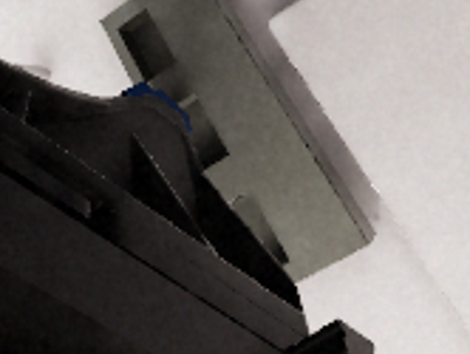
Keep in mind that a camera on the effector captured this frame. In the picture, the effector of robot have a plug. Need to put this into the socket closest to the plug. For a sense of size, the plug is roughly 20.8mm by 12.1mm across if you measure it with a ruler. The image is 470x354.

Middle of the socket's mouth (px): [194, 133]
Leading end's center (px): [167, 110]
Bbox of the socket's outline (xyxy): [162, 92, 229, 175]
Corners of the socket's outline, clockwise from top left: [162, 113], [194, 92], [229, 154], [195, 175]
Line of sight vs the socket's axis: 21 degrees
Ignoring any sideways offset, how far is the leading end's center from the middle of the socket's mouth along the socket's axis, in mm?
Can't tell exactly from this far: probably 0 to 15 mm. A closer look would help.
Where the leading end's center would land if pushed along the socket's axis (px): [174, 110]
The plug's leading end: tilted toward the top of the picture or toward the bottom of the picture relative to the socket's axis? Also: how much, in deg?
Unclear from this view: probably between 30 degrees up and 1 degree up. I'd look again from closer, or from another side.
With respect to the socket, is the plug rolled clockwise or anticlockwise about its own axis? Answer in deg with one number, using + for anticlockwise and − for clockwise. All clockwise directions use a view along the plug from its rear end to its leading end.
14
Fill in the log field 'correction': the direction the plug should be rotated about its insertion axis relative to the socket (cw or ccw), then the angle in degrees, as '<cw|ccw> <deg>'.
cw 14
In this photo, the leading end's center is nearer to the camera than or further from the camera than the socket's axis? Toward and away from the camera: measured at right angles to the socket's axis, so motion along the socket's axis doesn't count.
Further
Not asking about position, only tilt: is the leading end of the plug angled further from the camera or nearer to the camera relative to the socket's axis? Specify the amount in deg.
Hard to tell from this view: somewhere between 20 degrees nearer and 9 degrees further. I'd look again from closer, or from another side.
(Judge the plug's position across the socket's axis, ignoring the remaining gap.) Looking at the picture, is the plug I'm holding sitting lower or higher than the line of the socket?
higher
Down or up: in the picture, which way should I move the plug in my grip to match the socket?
down
